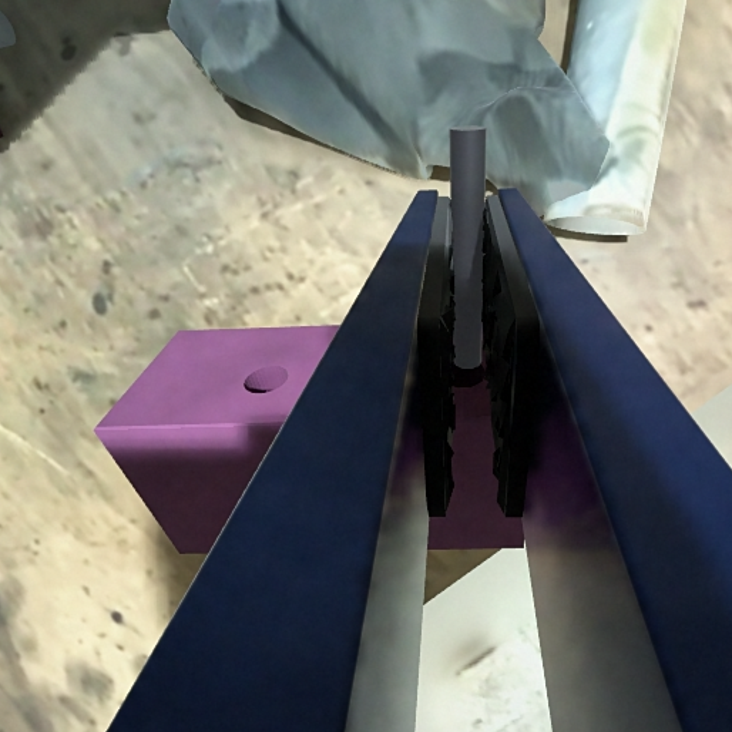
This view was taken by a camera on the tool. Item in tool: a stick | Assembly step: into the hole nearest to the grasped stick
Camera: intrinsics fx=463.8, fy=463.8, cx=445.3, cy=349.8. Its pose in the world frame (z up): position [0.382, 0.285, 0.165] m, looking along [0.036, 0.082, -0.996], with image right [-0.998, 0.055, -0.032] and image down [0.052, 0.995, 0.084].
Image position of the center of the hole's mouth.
[463, 373]

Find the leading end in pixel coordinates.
[467, 361]

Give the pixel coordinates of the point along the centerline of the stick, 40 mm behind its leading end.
[467, 161]

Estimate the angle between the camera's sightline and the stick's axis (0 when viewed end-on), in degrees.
57°

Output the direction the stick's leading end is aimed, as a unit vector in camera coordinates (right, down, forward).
[0.02, 0.85, 0.53]

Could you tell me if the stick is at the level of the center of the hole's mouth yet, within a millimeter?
yes

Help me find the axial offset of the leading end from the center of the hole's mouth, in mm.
1 mm

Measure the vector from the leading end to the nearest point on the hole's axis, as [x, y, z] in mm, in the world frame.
[0.9, 1.6, 2.7]

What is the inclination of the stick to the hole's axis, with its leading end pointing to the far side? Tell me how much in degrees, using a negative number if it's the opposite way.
-4

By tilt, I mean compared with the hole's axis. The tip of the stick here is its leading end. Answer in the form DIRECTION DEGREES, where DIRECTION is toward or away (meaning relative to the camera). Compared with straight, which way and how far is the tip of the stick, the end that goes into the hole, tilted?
toward 4

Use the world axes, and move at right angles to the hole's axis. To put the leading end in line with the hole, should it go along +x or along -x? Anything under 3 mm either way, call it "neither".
neither

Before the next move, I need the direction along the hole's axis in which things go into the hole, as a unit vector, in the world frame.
[0.01, 0.86, -0.52]

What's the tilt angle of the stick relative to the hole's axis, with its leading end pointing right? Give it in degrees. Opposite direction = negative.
-1

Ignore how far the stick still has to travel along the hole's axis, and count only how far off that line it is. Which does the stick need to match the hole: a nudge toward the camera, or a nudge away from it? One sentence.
It needs a nudge toward the camera.

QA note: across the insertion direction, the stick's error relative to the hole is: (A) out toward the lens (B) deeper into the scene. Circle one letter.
B

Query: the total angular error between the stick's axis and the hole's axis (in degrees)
4°
